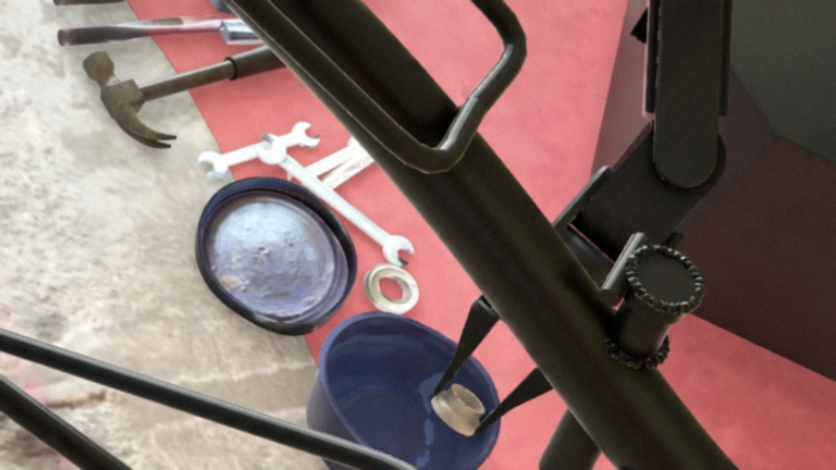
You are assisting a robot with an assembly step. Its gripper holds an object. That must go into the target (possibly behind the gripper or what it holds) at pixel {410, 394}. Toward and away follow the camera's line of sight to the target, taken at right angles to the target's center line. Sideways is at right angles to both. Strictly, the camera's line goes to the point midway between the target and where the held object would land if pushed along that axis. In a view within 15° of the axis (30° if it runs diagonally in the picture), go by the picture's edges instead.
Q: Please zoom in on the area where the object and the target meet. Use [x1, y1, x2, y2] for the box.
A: [230, 70, 630, 470]
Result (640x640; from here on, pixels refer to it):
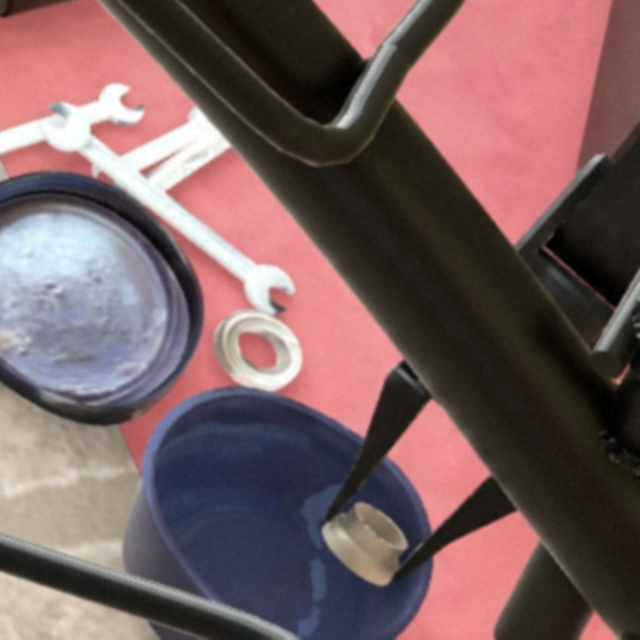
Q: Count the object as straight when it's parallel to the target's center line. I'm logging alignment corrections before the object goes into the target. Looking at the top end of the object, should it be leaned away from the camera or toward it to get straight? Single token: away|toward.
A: toward
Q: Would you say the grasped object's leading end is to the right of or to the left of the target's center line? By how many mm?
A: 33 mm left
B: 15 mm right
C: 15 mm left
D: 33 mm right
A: D
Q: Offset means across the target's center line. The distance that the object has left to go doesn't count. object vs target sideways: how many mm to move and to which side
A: 33 mm, left
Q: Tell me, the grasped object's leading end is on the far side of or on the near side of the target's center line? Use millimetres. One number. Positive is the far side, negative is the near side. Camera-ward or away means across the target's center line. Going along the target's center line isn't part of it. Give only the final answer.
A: -9
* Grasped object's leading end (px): [355, 555]
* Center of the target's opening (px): [289, 519]
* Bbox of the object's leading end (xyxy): [322, 524, 389, 585]
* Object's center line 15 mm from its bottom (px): [376, 530]
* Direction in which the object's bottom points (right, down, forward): [-0.62, 0.73, 0.29]
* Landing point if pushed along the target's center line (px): [336, 578]
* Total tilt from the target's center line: 30°
